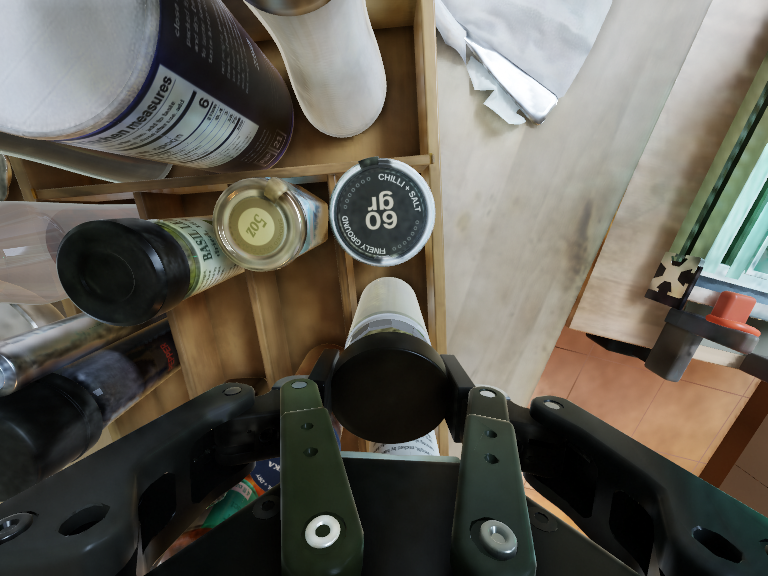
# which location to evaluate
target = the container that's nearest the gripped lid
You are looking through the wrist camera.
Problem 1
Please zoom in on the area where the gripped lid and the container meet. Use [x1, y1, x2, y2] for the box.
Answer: [290, 270, 470, 450]
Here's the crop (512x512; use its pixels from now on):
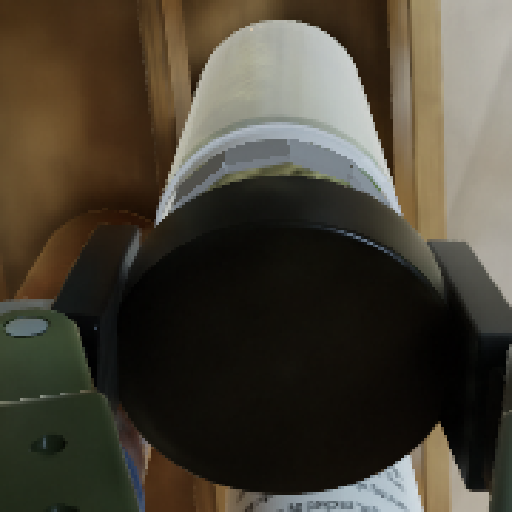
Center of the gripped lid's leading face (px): x=283, y=313
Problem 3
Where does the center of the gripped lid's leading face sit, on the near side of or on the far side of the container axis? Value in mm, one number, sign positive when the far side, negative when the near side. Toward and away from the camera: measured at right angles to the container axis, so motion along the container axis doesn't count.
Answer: -2.2
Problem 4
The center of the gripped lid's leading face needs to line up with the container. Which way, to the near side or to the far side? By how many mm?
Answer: Far side, 2.2 mm
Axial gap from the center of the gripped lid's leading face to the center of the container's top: 16.5 mm
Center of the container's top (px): x=279, y=272
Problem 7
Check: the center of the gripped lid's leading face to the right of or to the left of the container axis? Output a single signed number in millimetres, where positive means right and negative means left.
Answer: 0.7
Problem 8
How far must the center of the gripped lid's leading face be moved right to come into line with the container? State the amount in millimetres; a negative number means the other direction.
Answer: -0.7
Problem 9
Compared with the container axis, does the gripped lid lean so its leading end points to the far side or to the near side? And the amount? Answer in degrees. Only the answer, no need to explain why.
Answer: Near side, 8°
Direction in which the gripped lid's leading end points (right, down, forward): [0.02, -0.39, 0.92]
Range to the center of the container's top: 15.6 cm
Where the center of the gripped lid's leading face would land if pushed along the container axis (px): x=283, y=261
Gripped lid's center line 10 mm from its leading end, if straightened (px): x=284, y=350
